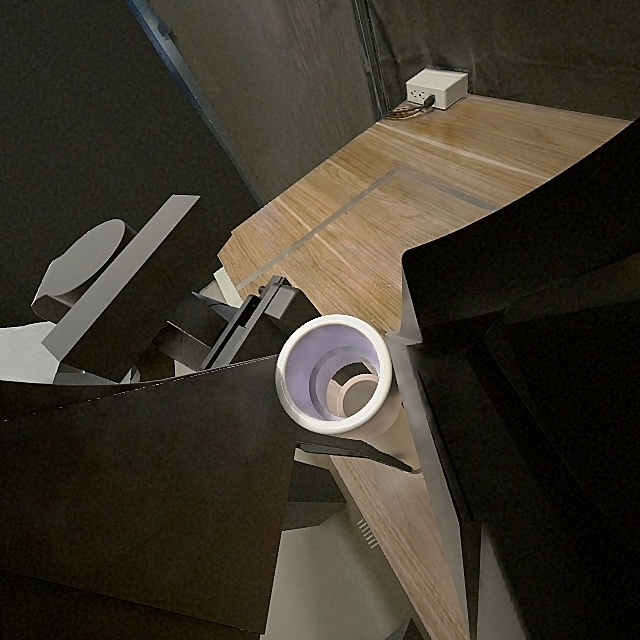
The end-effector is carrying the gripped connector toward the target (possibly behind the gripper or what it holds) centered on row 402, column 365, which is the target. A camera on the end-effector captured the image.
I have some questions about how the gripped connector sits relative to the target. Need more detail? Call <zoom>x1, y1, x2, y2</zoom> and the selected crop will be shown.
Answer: <zoom>260, 300, 450, 490</zoom>
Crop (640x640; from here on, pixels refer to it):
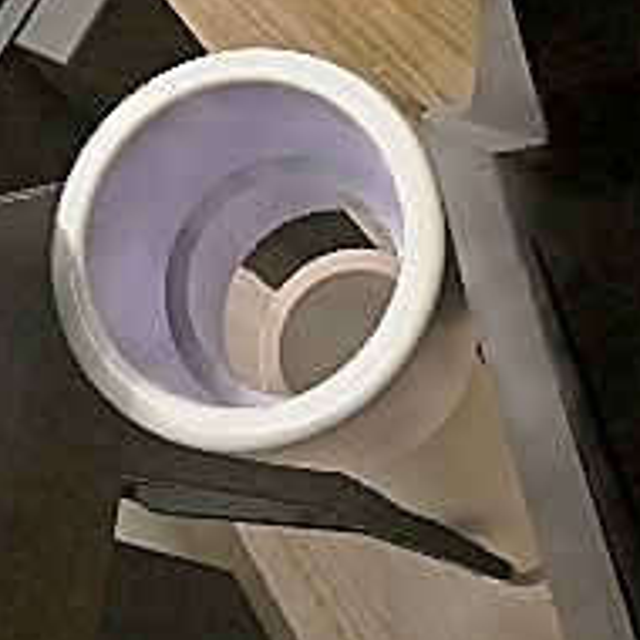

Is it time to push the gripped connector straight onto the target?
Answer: Not yet. Tilt the gripped connector's top 3.9 degrees to the left and 7.8 degrees toward the top of the picture, pivoting on its lower end. Then push it straight on.

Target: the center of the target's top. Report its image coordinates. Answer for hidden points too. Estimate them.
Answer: (354, 345)

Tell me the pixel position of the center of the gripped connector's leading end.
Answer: (333, 321)

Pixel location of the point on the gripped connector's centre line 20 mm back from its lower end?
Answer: (298, 288)

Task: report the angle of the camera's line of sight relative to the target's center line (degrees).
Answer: 20.6

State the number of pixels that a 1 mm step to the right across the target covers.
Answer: 7.6

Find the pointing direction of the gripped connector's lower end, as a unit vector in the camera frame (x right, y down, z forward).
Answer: [0.30, 0.39, 0.87]

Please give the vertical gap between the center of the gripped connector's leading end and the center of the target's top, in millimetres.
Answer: 11.4

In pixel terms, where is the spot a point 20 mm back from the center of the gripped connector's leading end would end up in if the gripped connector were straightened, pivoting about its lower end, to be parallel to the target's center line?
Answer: (283, 264)

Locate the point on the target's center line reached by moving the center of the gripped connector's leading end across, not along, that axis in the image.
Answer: (331, 319)

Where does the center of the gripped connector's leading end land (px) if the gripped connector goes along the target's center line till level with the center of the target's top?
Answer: (356, 347)
